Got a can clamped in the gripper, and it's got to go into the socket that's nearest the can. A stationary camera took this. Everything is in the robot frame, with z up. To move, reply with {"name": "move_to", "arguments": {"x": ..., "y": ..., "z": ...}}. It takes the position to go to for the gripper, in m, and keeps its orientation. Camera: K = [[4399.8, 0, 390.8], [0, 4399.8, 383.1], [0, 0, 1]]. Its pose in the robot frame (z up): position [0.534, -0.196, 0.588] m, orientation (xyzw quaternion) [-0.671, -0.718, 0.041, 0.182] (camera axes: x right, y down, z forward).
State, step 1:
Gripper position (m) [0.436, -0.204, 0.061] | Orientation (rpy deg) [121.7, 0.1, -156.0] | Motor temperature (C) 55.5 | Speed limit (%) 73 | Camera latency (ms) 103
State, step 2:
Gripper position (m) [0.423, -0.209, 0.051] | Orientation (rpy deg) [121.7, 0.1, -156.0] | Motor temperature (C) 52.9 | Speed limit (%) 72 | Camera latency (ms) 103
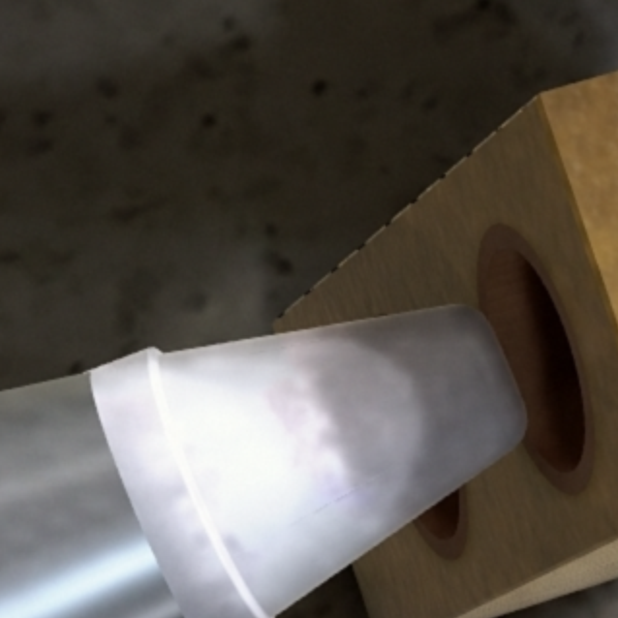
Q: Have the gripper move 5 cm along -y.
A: {"name": "move_to", "arguments": {"x": 0.423, "y": -0.259, "z": 0.051}}
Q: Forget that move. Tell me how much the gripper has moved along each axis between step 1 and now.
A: [-0.013, -0.005, -0.010]
